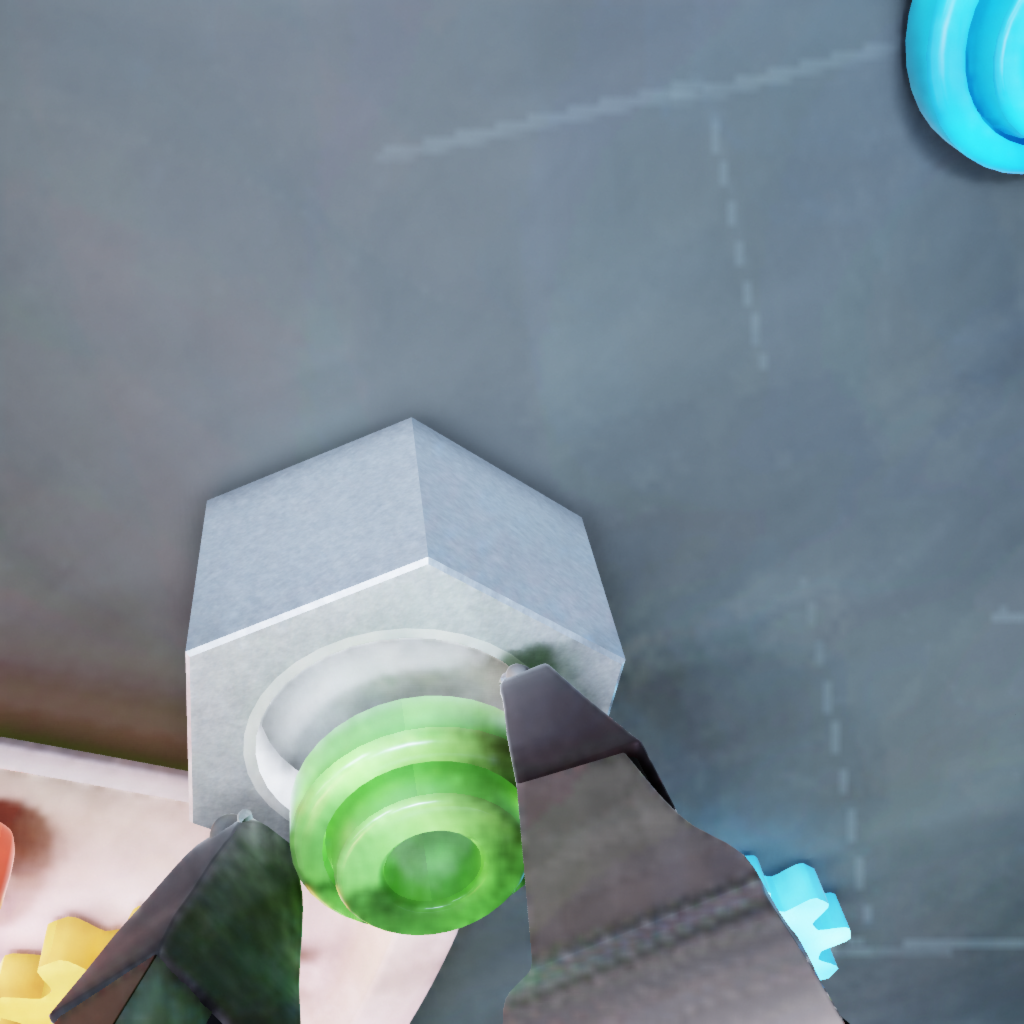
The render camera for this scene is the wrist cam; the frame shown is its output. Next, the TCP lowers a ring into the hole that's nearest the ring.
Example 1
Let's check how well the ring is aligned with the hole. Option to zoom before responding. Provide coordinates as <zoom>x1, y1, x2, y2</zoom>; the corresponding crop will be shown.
<zoom>150, 464, 710, 1024</zoom>
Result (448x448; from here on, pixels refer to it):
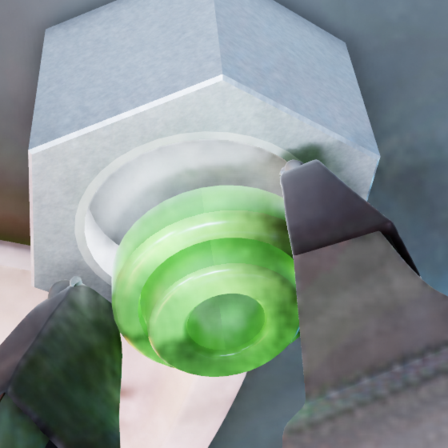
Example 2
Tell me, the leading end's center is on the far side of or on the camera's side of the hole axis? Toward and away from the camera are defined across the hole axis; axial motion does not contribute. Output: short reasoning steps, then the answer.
Leading end at [217, 264], hole at [201, 225]
Gap along the axis ≈ 5.1 mm
Pushed straight in, it lands at [215, 240]
Its miss has a component of 16.0 px away from the camera
Scale that way ≈ 3.99 px/mm
Offset = 16.0 / 3.99 = 4.0 mm
So: far side
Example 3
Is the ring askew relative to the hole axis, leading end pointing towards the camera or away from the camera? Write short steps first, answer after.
If it were straight, the ring would be seen about 51° from end-on
It's seen about 45° from end-on
Its back end leans 51 - 45 = 6° towards the camera, so its leading end points away from the camera
So: away
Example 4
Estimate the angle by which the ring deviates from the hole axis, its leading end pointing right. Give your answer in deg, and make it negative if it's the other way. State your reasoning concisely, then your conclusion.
Leading end at [217, 264]
10 mm back along its center line: [224, 310]
If it were straight, that would be at [221, 315]
The difference has a component of 2.7 px right
At about 6.49 px/mm, that's 2.7 / 6.49 = 0.4 mm
Its back end leans asin(0.4 / 10) = 2° that way, so its leading end points left
So: -2
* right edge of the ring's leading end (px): [321, 250]
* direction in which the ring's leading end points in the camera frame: [-0.18, -0.50, 0.85]
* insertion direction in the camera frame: [-0.14, -0.60, 0.79]
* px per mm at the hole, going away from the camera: 4.1
